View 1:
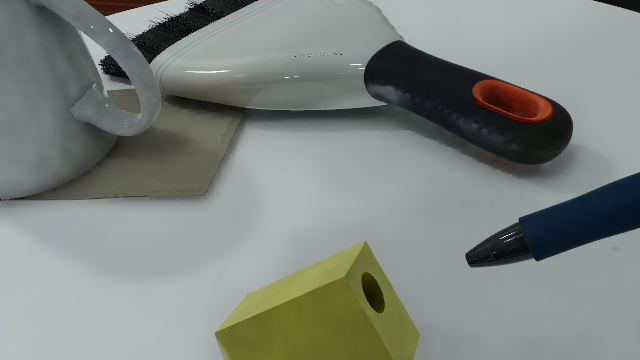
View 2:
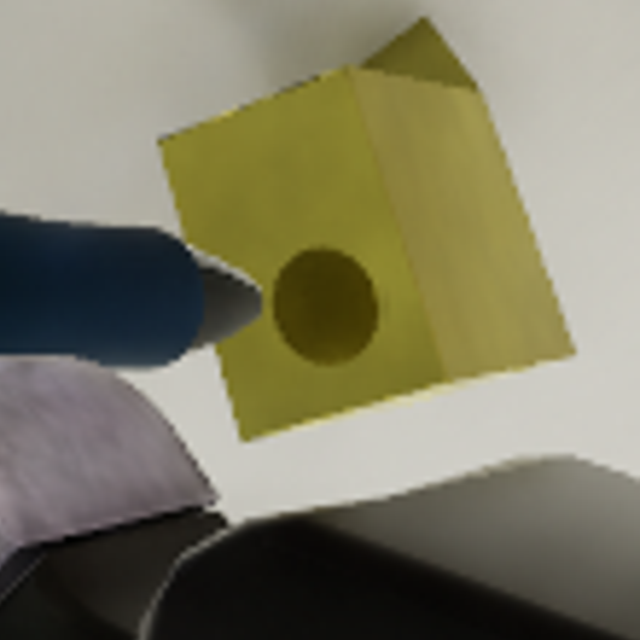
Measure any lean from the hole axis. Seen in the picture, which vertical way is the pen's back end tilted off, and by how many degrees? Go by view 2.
Up, 3°
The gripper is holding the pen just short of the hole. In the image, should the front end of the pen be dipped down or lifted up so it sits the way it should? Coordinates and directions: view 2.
up
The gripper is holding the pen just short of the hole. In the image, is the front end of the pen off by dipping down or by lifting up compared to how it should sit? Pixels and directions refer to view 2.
down
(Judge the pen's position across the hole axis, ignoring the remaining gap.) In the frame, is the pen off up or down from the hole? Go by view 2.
up
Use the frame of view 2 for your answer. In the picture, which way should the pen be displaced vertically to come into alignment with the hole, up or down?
Down
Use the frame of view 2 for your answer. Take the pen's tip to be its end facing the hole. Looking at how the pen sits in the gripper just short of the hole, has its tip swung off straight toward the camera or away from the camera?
Its tip has swung 4° toward the camera.
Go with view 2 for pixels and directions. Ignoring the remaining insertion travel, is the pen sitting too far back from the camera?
No.
